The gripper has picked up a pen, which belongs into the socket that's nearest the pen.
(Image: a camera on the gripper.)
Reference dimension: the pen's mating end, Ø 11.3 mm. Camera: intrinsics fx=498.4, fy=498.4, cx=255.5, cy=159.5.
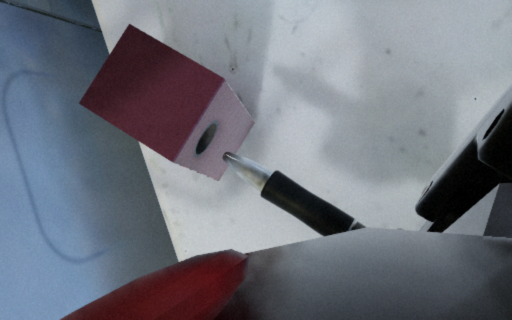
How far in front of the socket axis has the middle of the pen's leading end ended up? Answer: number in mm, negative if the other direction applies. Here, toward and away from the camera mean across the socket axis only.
8.0
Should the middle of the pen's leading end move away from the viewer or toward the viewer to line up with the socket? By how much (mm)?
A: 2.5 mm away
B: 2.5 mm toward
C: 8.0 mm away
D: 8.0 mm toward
C
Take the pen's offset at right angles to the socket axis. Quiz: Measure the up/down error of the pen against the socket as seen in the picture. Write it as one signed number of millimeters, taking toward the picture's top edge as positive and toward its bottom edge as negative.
-1.5 mm
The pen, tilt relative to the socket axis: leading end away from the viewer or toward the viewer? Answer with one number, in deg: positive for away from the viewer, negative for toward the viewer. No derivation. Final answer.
0
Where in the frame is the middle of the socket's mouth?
(206,139)
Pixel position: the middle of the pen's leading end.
(224,154)
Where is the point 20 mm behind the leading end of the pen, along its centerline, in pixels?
(270,183)
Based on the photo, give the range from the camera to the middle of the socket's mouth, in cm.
19.2 cm
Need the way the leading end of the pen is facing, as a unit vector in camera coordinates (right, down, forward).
[-0.84, -0.52, 0.18]
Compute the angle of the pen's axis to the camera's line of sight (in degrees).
76
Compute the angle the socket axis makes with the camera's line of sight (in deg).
73
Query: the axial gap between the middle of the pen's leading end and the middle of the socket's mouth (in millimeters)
11.3
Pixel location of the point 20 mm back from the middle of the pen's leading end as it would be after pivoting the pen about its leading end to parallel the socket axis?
(270,183)
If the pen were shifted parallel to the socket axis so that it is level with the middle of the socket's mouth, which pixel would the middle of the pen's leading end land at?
(198,139)
